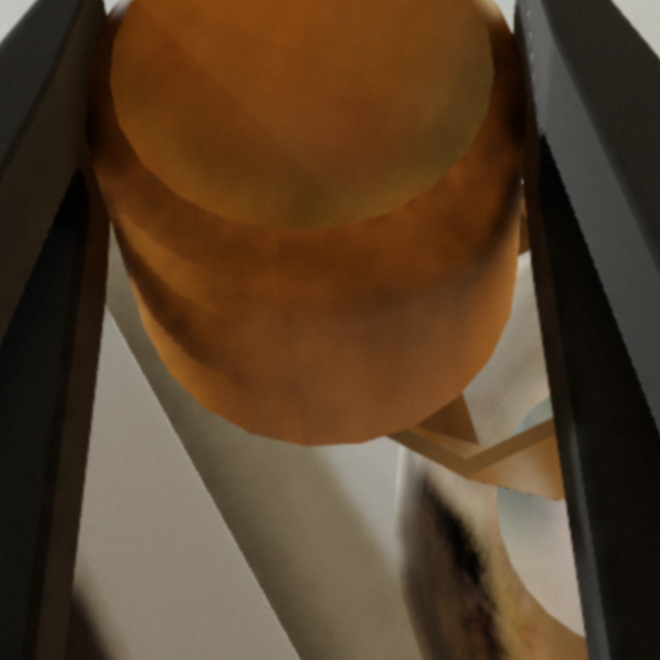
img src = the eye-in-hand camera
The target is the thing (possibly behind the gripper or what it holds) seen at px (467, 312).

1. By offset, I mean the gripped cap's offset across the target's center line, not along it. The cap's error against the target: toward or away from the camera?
Away
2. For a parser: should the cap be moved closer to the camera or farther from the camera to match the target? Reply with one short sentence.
It should be moved closer to the camera.
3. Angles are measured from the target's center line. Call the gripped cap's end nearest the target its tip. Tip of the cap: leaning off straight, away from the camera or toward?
Away
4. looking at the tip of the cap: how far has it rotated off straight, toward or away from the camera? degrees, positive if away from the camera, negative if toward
+17°
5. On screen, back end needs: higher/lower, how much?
Lower, 26°
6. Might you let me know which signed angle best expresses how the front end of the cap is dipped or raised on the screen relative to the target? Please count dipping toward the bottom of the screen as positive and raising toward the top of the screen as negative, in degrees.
+26°
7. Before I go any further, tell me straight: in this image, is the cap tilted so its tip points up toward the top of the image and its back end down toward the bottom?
No
